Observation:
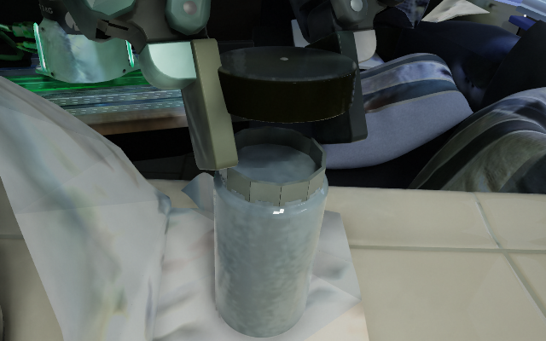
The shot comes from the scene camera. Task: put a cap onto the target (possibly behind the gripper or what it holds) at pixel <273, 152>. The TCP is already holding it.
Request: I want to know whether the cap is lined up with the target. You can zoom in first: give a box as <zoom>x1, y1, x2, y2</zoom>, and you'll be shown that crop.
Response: <zoom>140, 10, 390, 260</zoom>
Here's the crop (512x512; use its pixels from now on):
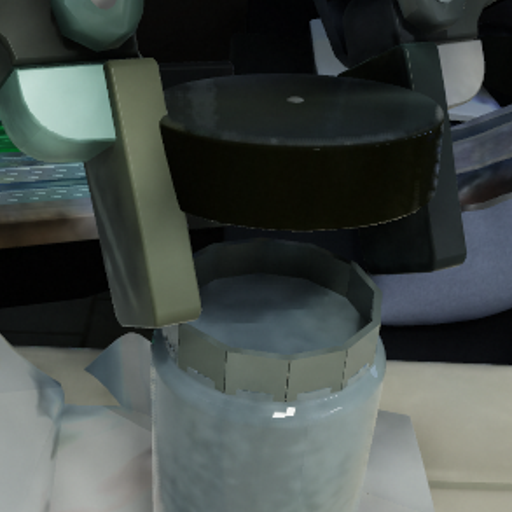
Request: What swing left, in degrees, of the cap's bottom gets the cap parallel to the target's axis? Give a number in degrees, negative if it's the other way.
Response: 3.7
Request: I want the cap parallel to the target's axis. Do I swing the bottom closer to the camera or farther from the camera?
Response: farther
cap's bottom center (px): (292, 180)
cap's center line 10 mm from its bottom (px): (294, 116)
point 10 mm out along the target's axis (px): (278, 241)
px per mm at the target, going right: 5.8
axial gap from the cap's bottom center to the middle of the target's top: 22 mm
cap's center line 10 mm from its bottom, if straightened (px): (298, 119)
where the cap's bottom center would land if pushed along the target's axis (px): (281, 296)
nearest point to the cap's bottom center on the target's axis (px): (284, 176)
